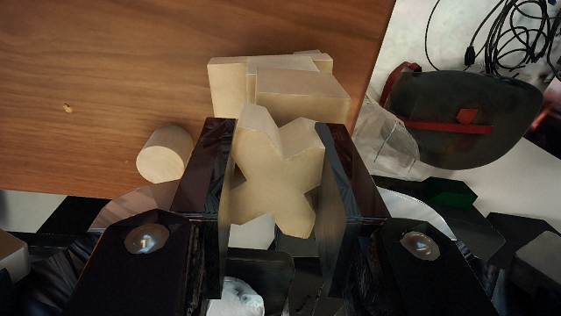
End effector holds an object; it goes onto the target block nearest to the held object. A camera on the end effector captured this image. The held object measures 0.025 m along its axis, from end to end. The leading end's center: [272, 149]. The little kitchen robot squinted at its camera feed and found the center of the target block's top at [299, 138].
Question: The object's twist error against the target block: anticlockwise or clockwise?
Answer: The twist error is clockwise.
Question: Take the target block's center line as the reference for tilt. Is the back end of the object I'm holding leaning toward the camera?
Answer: Yes.
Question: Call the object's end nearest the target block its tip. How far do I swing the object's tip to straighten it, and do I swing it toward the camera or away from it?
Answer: 9°, toward the camera
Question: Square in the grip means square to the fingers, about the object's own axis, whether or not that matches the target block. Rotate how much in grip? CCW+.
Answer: +12°
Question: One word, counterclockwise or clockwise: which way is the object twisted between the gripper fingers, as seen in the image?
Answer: clockwise
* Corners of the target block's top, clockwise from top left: [255, 91], [353, 98], [335, 177], [251, 173]
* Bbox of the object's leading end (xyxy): [225, 100, 321, 191]
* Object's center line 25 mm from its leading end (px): [275, 187]
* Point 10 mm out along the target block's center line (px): [303, 154]
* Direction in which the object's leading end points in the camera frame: [-0.06, -0.38, 0.92]
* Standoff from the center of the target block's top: 5.4 mm
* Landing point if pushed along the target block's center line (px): [271, 140]
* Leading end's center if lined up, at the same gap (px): [301, 146]
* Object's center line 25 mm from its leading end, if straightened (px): [276, 202]
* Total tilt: 9°
